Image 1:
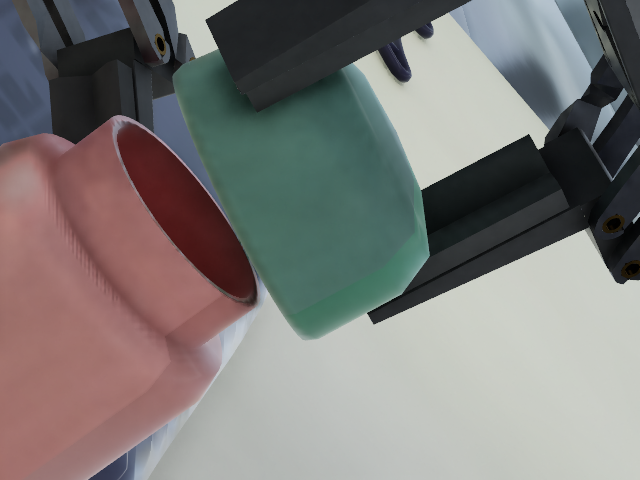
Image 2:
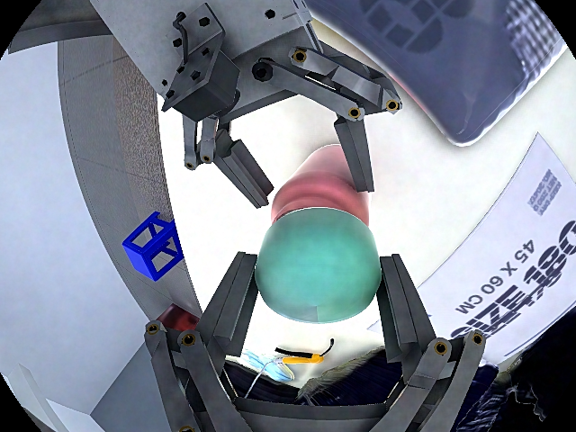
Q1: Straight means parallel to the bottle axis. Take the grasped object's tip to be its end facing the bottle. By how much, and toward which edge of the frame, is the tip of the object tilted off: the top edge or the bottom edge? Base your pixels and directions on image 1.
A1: 10° toward the top edge
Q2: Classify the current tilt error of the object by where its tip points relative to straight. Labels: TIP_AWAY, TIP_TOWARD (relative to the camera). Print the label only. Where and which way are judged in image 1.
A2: TIP_TOWARD
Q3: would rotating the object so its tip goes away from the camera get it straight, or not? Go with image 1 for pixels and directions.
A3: yes
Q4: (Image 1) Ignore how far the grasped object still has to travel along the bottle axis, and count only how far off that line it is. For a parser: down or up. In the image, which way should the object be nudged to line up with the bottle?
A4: up
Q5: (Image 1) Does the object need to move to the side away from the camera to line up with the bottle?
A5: No
